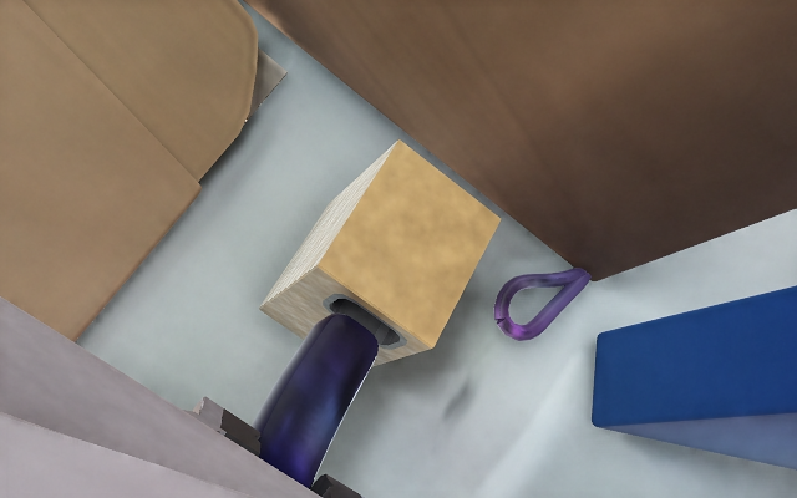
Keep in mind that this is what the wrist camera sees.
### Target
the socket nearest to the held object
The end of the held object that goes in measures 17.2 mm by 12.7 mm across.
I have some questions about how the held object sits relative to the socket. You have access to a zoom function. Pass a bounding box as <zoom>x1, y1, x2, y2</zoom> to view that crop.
<zoom>190, 218, 470, 498</zoom>
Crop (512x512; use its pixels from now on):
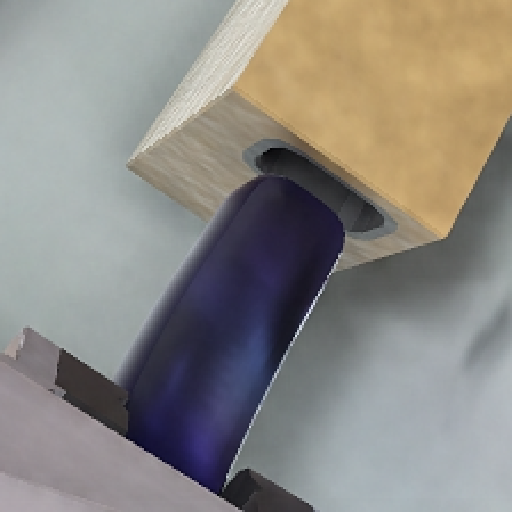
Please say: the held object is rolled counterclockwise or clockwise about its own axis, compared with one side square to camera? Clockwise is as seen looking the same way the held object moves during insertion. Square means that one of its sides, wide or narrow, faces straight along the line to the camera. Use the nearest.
clockwise
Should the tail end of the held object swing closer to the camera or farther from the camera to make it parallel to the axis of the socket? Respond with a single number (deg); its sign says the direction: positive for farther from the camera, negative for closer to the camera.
+4
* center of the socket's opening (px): x=318, y=191
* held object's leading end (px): x=299, y=197
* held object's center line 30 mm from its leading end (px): x=189, y=387
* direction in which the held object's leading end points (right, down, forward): [0.43, -0.75, 0.50]
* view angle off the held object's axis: 67°
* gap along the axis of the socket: 2 mm
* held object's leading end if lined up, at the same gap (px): x=311, y=204
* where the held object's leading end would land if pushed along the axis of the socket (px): x=307, y=184
